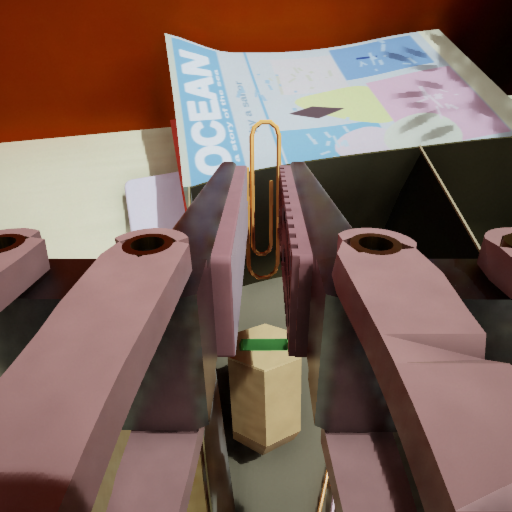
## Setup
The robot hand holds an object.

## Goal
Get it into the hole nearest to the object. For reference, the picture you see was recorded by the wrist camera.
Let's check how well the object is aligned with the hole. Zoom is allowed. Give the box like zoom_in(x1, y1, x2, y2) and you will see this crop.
zoom_in(130, 130, 420, 420)
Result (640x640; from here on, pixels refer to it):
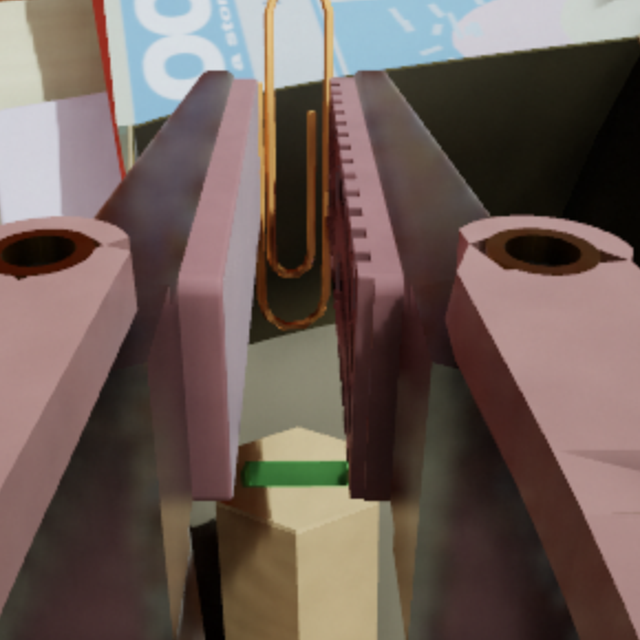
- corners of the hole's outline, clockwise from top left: (246, 462), (348, 461), (350, 485), (243, 486)

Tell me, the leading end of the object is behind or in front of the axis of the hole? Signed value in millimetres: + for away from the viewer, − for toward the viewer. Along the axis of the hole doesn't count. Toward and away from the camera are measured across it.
3.2

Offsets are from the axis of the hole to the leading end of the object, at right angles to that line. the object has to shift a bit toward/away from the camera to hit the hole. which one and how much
toward, 3.2 mm
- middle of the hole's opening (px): (297, 473)
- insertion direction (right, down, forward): [0.03, 0.93, 0.36]

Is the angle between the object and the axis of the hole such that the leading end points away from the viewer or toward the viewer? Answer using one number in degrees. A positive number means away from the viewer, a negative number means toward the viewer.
-1

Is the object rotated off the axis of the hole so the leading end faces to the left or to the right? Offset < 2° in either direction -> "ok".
ok
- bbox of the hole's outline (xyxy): [243, 461, 350, 486]

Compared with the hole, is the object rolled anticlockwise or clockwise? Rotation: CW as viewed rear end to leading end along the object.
anticlockwise

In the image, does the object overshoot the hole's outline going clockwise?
No.
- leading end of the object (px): (294, 329)
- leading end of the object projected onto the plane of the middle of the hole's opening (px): (297, 461)
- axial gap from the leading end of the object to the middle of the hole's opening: 22.0 mm
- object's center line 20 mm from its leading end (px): (293, 192)
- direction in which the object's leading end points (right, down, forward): [0.01, 0.94, 0.34]

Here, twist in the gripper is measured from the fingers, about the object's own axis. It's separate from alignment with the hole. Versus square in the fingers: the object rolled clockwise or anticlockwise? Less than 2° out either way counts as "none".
anticlockwise
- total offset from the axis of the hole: 3.2 mm
